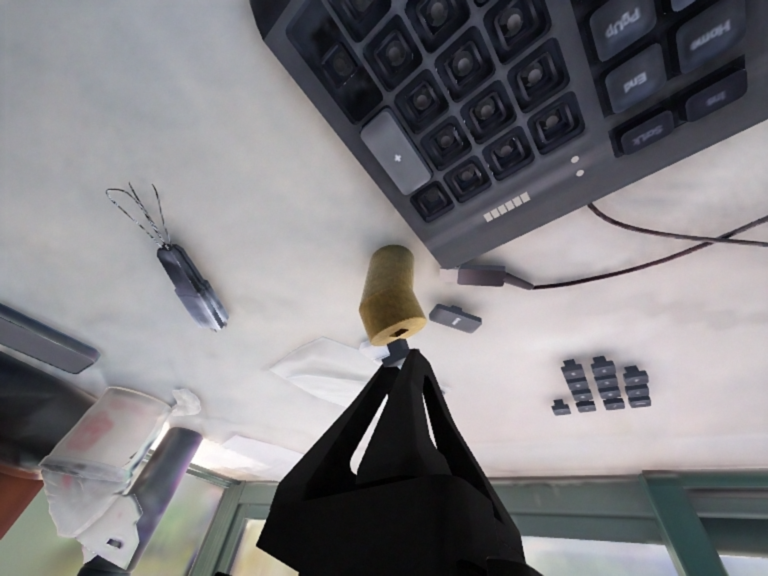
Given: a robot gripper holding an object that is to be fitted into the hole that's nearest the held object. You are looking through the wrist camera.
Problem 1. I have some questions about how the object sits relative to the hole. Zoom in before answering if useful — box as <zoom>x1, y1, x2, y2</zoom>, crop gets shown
<zoom>340, 300, 440, 400</zoom>
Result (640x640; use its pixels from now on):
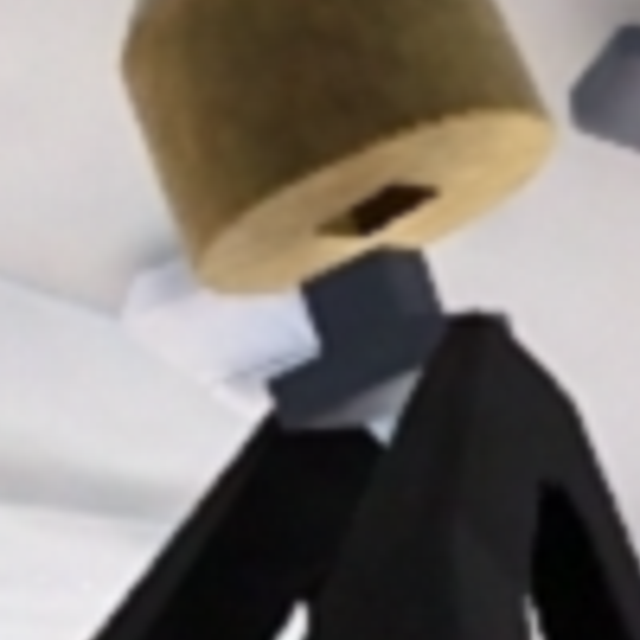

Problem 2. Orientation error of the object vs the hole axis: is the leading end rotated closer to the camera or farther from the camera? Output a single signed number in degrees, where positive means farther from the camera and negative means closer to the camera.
-3

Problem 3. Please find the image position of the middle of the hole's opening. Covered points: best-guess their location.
(378, 211)

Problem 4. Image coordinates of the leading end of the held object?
(360, 265)

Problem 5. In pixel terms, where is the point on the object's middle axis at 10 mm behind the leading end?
(399, 378)

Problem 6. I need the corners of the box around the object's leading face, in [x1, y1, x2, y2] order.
[294, 244, 425, 285]

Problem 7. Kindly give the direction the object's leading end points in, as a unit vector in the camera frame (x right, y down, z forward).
[-0.31, -0.87, 0.38]

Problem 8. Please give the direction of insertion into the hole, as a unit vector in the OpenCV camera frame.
[-0.35, -0.83, 0.44]

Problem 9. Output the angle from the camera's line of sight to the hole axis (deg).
74

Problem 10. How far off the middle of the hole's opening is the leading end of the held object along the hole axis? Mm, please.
5.1 mm

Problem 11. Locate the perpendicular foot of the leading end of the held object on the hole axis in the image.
(400, 263)

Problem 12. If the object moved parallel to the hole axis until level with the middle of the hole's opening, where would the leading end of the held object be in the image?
(338, 212)

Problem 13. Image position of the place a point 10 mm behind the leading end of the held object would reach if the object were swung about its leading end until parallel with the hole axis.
(404, 375)

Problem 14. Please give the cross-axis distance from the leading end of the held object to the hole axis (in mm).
5.5
